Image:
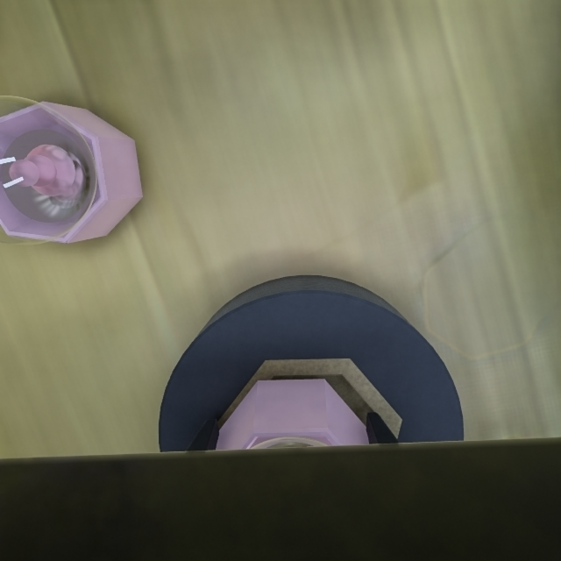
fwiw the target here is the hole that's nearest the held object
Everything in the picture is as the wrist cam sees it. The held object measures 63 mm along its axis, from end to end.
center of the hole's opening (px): [309, 440]
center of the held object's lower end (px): [293, 443]
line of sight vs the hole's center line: 28.5°
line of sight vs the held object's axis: 27.6°
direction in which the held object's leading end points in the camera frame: [0.02, -0.14, 0.99]
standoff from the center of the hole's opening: 1 mm
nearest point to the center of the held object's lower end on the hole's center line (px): [309, 442]
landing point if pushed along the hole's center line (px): [293, 441]

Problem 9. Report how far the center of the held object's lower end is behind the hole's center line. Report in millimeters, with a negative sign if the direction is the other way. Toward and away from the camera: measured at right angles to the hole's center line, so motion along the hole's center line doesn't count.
0

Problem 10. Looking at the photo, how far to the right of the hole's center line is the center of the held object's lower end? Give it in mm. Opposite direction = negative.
-6
